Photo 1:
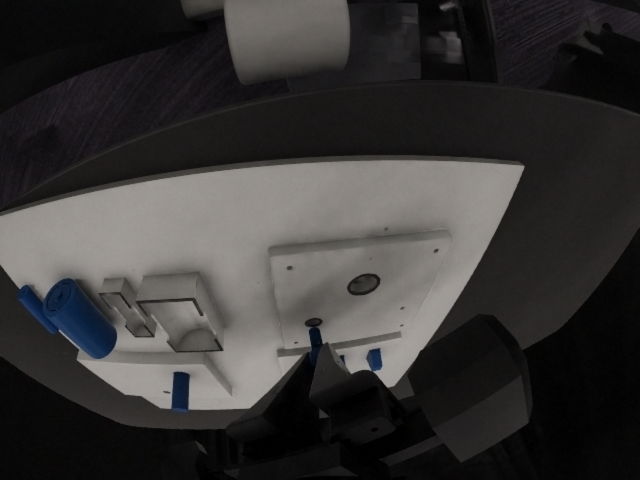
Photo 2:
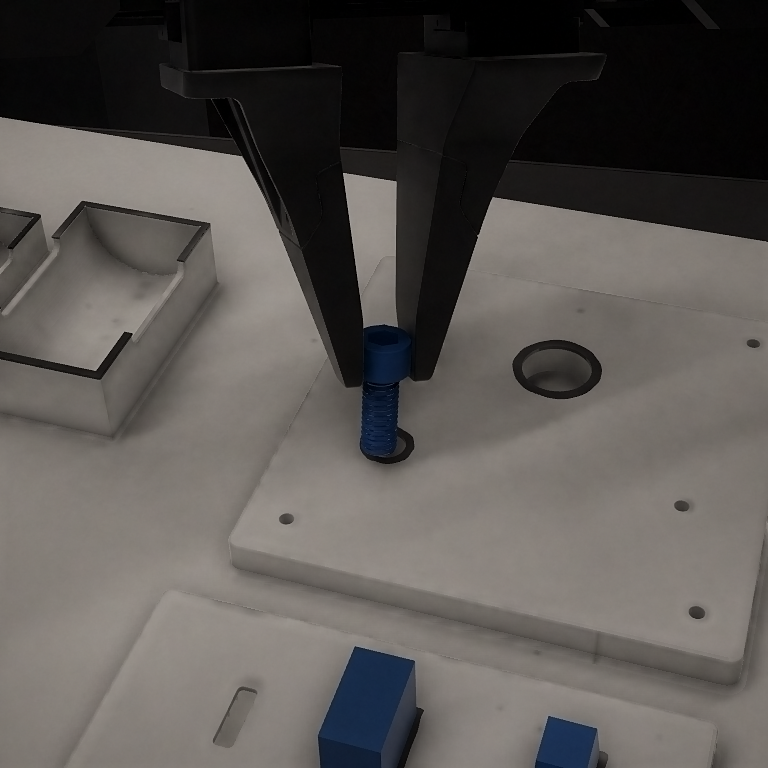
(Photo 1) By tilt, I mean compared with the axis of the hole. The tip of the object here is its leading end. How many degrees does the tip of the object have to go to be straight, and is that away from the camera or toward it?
11.8°, toward the camera
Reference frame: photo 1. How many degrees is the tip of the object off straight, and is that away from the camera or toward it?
11.8°, away from the camera
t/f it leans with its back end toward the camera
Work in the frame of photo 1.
true
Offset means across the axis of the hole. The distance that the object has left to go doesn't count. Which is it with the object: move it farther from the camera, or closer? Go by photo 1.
Move it closer to the camera, 5.3 mm.
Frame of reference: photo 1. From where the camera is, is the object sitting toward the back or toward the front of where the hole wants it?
back
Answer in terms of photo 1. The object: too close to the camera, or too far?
Too far
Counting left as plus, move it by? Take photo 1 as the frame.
-0.7 mm
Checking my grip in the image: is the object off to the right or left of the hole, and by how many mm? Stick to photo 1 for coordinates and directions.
Left, 0.7 mm
